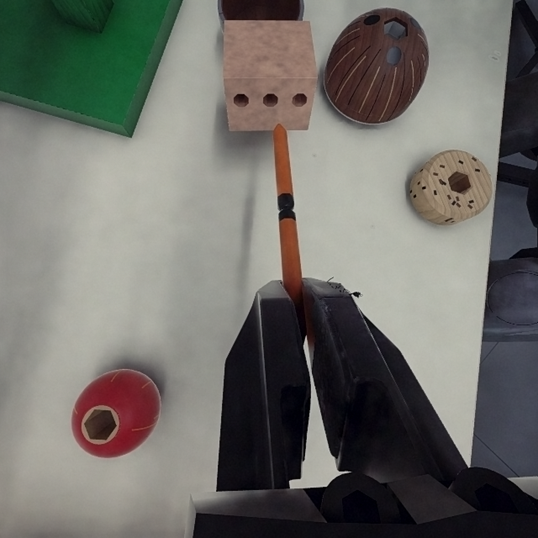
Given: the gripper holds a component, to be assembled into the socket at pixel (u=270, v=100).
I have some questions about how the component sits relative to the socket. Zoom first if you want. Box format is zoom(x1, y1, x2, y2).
zoom(210, 40, 340, 170)
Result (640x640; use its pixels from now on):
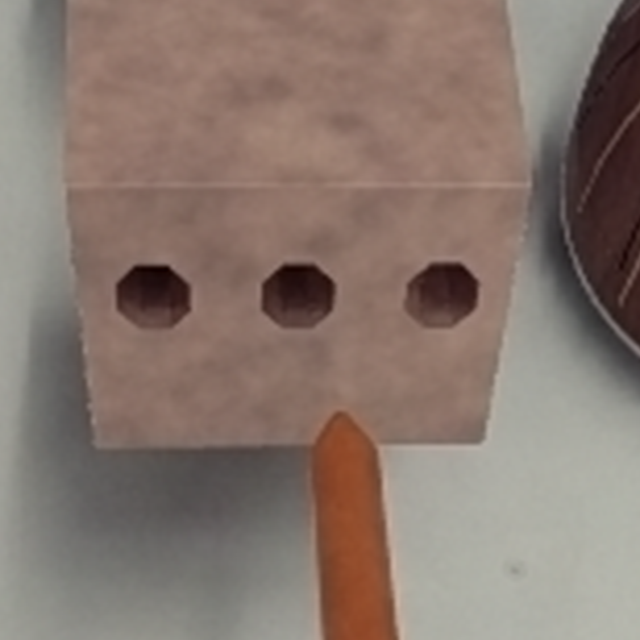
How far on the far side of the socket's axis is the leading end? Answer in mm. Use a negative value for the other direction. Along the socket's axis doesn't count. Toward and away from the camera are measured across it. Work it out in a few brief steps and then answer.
Leading end at [340, 423], socket at [298, 297]
Gap along the axis ≈ 23.9 mm
Pushed straight in, it lands at [328, 250]
Its miss has a component of 43.1 px nearer to the camera
Scale that way ≈ 8.46 px/mm
Offset = 43.1 / 8.46 = 5.1 mm
So: -5.1
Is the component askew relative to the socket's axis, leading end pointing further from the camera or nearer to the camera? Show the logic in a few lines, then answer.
If it were straight, the component would be seen about 43° from end-on
It's seen about 34° from end-on
Its back end leans 43 - 34 = 9° nearer to the camera, so its leading end points further from the camera
So: Further
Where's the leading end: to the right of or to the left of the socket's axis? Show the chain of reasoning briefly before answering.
Leading end at [340, 423], socket at [298, 297]
Gap along the axis ≈ 23.9 mm
Pushed straight in, it lands at [328, 250]
Its miss has a component of 33.4 px to the right
Scale that way ≈ 9.43 px/mm
Offset = 33.4 / 9.43 = 3.5 mm
So: Right
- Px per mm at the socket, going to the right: 9.3
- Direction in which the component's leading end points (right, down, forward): [-0.03, -0.85, 0.52]
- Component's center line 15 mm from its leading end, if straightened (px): [349, 542]
